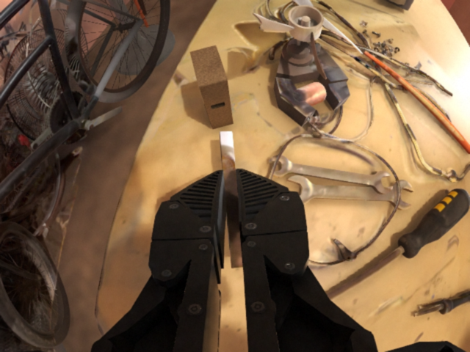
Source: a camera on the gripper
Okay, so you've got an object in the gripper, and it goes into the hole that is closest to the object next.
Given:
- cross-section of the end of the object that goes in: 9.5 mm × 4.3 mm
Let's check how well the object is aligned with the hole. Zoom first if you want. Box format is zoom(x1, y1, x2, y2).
zoom(180, 90, 280, 190)
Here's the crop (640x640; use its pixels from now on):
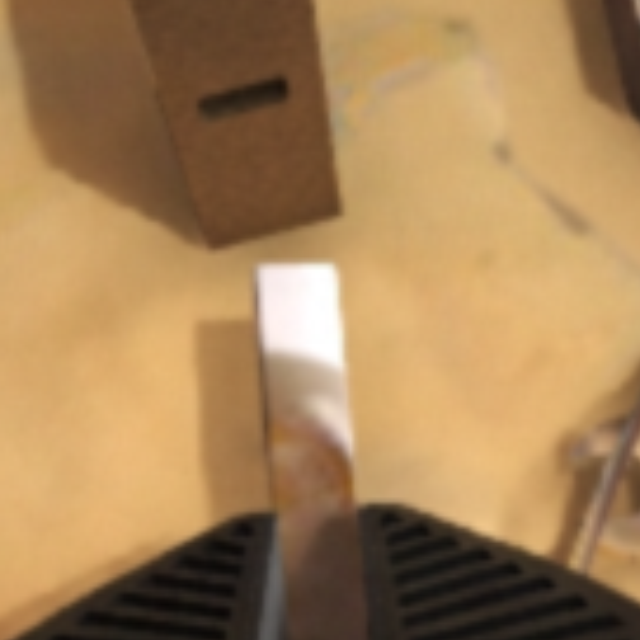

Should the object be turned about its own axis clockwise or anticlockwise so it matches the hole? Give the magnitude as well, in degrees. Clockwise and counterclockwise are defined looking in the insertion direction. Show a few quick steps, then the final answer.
Across its leading end, its midline runs from [253, 273] to [333, 270]
Matched to the hole, that would run from [253, 276] to [334, 267]
So it's rolled about 10° clockwise
So: 10° anticlockwise

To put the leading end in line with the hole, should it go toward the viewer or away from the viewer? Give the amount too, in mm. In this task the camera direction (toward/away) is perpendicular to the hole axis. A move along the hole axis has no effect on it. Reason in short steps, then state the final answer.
Leading end at [293, 271], hole at [244, 99]
Gap along the axis ≈ 20.4 mm
Pushed straight in, it lands at [251, 125]
Its miss has a component of 27.3 px away from the viewer
Scale that way ≈ 4.3 px/mm
Offset = 27.3 / 4.3 = 6.3 mm
So: 6.3 mm toward
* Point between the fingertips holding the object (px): [328, 637]
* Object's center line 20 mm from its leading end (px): [308, 435]
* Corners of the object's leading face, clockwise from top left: [254, 265], [335, 262], [332, 278], [252, 281]
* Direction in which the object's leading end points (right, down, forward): [-0.09, -0.97, 0.24]
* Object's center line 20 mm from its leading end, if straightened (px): [338, 429]
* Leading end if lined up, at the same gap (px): [286, 249]
